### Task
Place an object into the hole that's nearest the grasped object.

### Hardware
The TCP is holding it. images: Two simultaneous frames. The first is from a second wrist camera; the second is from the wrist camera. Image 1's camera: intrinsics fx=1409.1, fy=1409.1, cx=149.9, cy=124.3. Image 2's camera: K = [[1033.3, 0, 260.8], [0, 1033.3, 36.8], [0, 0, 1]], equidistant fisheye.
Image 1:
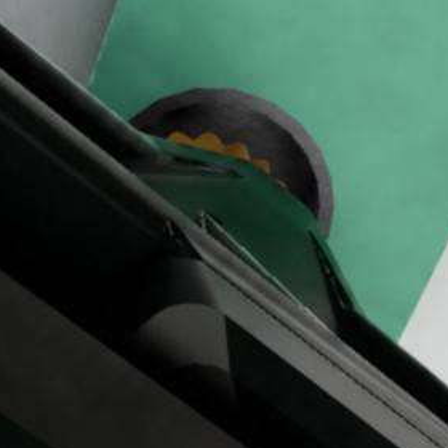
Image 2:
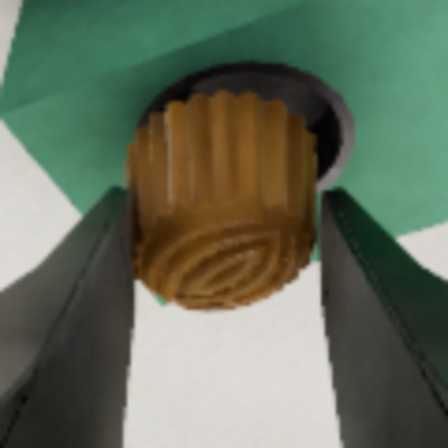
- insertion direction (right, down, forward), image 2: [-0.02, -0.63, 0.77]
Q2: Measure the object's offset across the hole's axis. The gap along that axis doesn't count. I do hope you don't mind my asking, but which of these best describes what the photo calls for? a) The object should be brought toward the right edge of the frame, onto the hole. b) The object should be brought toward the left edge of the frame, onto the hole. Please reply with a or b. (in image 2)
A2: a
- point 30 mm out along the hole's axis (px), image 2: (245, 304)
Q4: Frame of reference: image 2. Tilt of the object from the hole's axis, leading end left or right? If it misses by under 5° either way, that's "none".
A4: none
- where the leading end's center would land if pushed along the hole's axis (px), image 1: (195, 218)
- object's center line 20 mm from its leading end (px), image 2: (222, 262)
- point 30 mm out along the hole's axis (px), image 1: (201, 320)
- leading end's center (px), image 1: (194, 228)
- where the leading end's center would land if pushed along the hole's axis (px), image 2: (220, 145)
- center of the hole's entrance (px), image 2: (244, 145)
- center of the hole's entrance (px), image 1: (214, 203)
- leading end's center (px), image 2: (220, 158)
